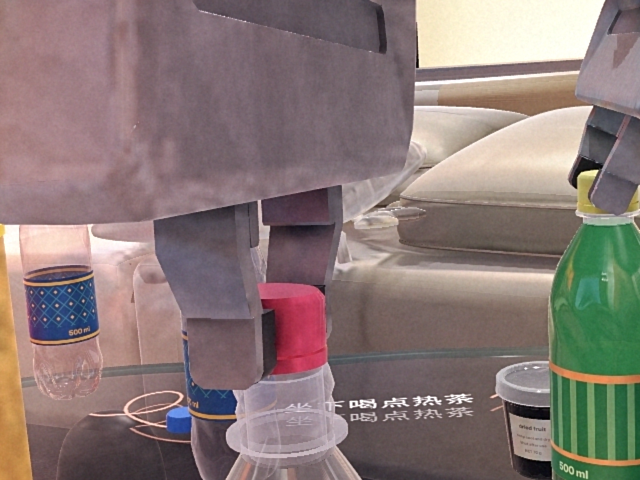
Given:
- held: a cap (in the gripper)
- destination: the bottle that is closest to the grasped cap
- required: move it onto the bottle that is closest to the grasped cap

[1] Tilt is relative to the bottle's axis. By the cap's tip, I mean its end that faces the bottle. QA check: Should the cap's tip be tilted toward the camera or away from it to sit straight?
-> The tip should be tilted 4° away from the camera.
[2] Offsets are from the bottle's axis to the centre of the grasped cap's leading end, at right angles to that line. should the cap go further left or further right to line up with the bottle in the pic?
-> further right
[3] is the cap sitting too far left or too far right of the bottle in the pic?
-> too far left
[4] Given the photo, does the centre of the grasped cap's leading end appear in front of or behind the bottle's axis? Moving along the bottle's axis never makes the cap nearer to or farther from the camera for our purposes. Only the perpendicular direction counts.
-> Behind
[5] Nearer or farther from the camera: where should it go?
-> nearer
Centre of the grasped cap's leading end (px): (270, 361)
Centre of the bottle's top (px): (282, 368)
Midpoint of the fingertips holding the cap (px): (268, 367)
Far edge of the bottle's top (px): (281, 355)
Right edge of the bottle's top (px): (330, 364)
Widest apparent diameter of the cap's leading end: 115 px
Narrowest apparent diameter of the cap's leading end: 26 px
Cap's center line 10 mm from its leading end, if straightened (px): (267, 325)
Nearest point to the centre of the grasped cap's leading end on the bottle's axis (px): (282, 363)
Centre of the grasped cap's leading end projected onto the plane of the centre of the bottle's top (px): (270, 366)
